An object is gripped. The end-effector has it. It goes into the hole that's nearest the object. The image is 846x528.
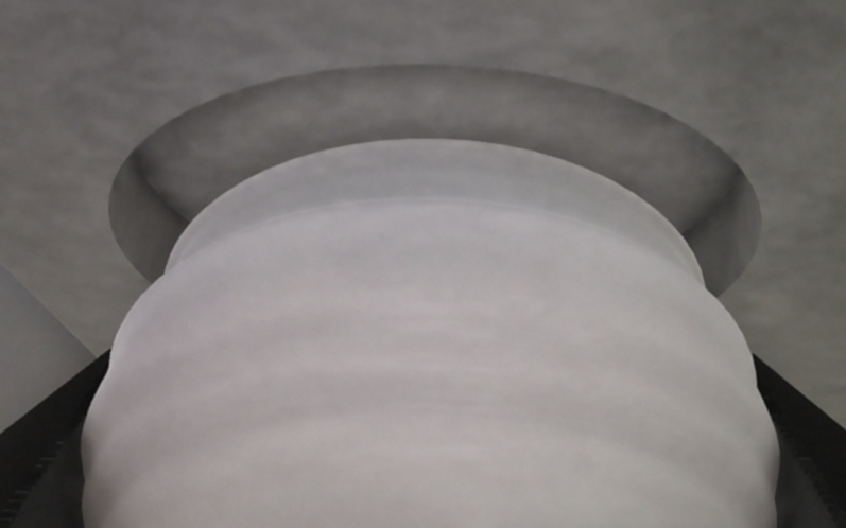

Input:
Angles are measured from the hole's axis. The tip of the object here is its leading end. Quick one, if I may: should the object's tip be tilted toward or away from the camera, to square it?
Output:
Toward
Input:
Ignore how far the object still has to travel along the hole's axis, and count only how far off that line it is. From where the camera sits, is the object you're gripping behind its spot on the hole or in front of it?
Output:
Behind
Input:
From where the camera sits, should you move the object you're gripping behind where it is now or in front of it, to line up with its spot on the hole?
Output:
In front
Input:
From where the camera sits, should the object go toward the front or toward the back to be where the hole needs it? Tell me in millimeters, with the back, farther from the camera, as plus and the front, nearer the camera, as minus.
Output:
-4.7 mm
